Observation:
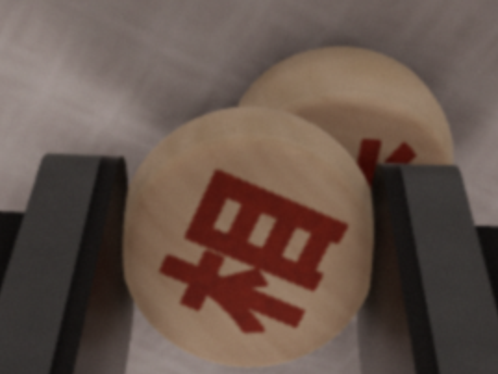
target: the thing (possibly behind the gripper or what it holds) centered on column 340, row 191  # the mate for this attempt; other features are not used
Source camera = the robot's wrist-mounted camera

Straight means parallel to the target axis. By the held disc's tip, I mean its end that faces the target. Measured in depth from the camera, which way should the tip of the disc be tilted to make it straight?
Toward the camera
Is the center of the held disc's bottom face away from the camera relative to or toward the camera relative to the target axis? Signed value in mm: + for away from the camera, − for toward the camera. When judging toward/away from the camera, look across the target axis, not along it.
-1.3
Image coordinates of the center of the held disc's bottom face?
(248, 215)
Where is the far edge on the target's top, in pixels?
(341, 272)
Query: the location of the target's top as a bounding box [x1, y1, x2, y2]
[230, 98, 453, 272]
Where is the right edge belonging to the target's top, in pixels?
(453, 185)
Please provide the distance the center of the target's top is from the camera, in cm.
10.2 cm
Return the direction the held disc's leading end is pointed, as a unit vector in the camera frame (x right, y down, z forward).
[0.03, -0.34, 0.94]
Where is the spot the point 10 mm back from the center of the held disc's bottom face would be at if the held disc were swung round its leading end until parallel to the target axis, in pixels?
(248, 285)
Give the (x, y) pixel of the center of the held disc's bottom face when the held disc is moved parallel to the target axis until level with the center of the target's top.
(249, 186)
